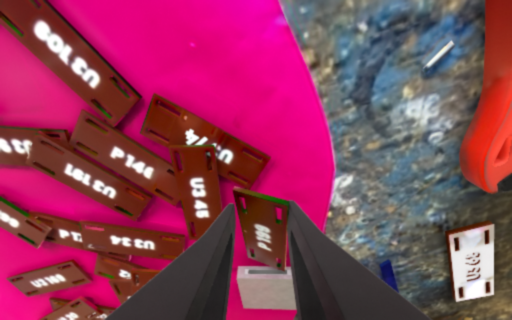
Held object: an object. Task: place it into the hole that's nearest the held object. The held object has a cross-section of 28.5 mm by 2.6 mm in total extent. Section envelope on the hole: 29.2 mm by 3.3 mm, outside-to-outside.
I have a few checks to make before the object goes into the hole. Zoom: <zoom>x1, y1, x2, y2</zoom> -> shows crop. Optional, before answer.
<zoom>180, 150, 350, 320</zoom>
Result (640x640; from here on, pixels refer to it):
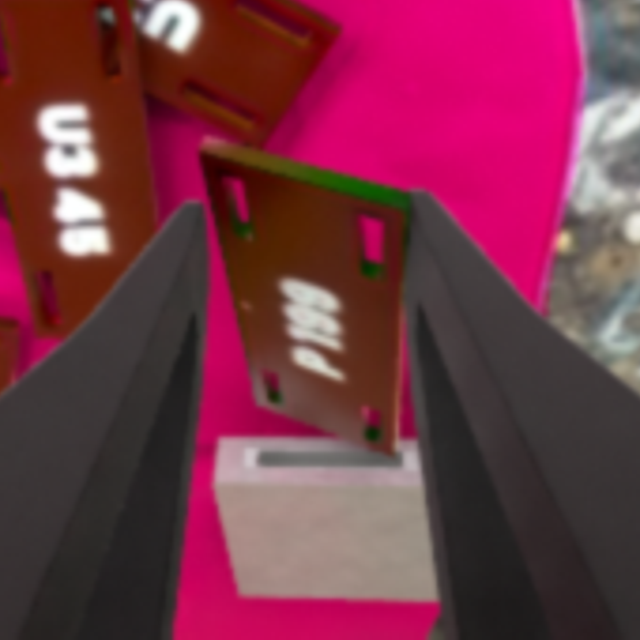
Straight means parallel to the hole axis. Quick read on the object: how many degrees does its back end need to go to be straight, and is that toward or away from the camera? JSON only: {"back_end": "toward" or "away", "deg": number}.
{"back_end": "away", "deg": 7}
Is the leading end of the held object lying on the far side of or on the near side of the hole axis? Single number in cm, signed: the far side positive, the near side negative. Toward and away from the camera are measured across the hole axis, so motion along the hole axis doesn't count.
+0.21
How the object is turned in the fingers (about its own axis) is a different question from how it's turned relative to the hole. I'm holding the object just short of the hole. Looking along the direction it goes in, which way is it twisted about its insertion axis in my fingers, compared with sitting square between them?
Clockwise
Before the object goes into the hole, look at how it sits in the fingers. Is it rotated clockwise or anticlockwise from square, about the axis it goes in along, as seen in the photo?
It's rotated clockwise from square.
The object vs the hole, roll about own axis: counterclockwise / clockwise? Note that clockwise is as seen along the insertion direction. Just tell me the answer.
clockwise
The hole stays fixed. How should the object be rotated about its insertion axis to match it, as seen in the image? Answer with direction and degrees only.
counterclockwise 20 degrees
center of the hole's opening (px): x=329, y=459
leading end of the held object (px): x=325, y=424
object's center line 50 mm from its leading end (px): x=312, y=291
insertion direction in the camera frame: [0.06, 0.81, 0.58]
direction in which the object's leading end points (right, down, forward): [0.07, 0.73, 0.68]
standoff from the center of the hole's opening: 0.94 cm
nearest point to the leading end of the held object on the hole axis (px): x=328, y=434
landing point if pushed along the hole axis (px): x=327, y=448
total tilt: 7°
